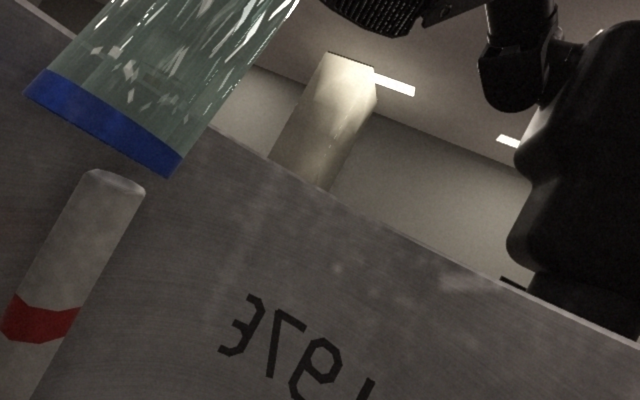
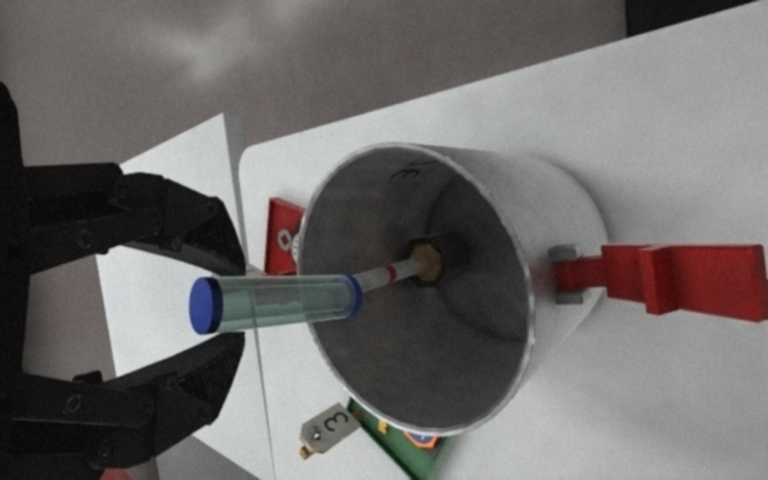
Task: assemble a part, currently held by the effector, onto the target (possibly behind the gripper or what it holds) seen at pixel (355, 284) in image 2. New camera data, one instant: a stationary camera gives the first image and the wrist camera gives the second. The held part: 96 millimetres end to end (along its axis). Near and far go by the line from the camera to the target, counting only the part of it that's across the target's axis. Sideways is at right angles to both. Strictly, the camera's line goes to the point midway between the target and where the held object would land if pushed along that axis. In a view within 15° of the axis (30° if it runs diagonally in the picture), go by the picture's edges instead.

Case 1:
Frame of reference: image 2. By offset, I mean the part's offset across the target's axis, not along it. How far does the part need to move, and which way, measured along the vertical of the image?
5.9 mm toward the top
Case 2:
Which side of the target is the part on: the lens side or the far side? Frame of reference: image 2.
the far side
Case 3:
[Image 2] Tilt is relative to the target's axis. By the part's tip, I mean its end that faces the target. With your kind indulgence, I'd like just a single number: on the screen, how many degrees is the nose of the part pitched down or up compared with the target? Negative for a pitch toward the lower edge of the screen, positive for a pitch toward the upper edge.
-11°
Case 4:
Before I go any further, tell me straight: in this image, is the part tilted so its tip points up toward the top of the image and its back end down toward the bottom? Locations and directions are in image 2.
No
